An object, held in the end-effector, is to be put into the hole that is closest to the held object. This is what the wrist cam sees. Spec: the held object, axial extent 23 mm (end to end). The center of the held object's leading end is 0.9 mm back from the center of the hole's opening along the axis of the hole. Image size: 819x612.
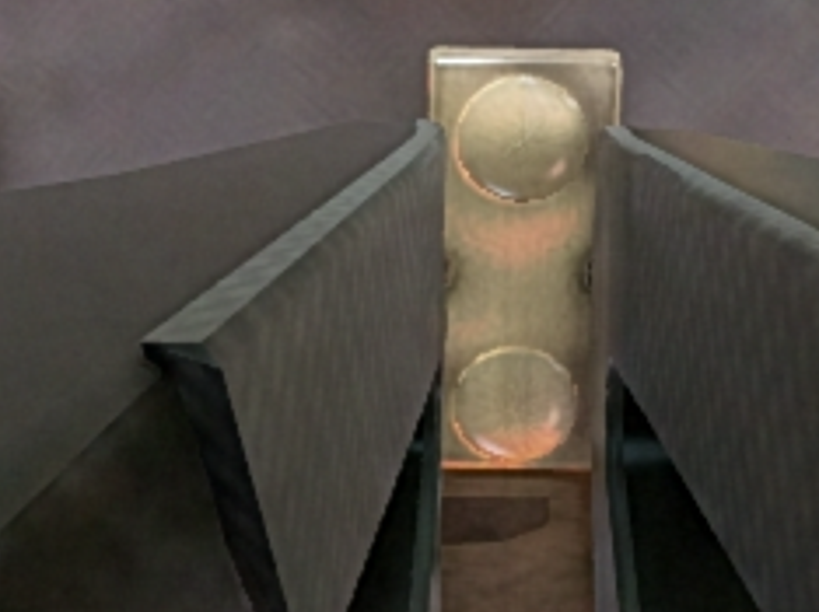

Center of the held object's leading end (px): (513, 467)
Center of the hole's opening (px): (442, 519)
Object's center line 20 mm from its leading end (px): (523, 120)
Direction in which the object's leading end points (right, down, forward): [-0.02, 0.95, 0.30]
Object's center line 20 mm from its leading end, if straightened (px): (520, 129)
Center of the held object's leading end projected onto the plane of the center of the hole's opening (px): (513, 480)
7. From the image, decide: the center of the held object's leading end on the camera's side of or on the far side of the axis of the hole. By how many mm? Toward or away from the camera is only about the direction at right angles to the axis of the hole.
Far side, 3.4 mm
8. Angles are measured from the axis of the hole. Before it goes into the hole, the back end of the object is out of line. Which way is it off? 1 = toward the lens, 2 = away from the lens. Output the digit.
2
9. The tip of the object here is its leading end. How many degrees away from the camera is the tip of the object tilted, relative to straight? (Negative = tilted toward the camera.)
-3.5°
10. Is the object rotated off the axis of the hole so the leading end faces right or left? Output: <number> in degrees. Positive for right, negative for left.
-0.6
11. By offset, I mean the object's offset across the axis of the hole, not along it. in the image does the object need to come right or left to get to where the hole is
left
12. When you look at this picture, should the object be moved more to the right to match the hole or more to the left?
left
